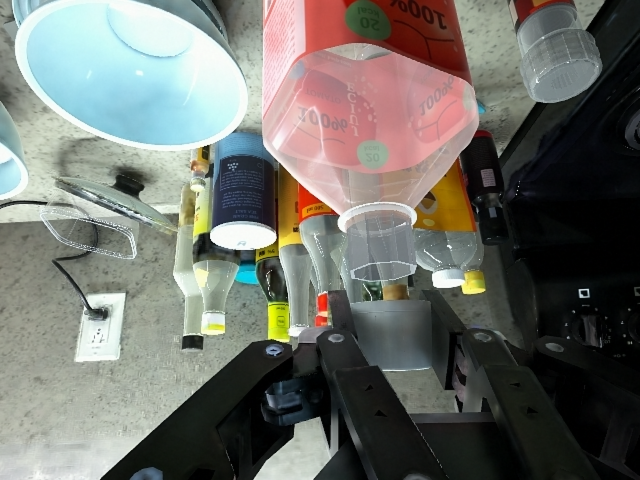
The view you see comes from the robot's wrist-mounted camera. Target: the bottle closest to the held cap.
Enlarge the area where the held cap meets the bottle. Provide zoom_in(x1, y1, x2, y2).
zoom_in(320, 250, 470, 400)
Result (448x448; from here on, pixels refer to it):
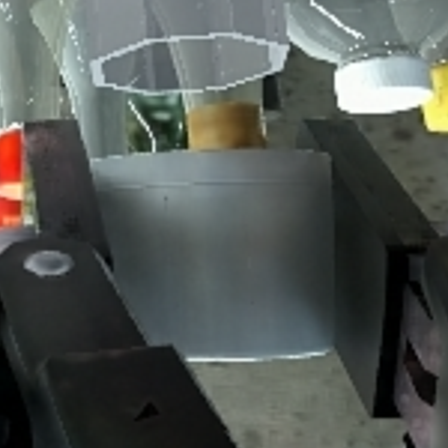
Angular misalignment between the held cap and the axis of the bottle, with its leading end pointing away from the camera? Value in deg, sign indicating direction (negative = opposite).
-7.3
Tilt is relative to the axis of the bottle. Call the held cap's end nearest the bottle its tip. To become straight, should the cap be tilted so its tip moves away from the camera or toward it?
It should be tilted so its tip moves away from the camera.
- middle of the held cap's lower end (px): (199, 161)
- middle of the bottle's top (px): (187, 66)
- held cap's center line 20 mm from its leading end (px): (210, 324)
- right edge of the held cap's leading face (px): (330, 155)
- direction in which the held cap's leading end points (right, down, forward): [-0.03, -0.97, 0.25]
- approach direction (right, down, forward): [-0.05, -0.93, 0.37]
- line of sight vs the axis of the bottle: 73.3 degrees
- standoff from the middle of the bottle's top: 12.8 mm
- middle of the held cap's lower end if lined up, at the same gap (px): (197, 162)
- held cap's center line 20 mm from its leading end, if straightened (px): (217, 323)
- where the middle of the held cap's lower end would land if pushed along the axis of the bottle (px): (189, 65)
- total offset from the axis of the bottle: 0.3 mm
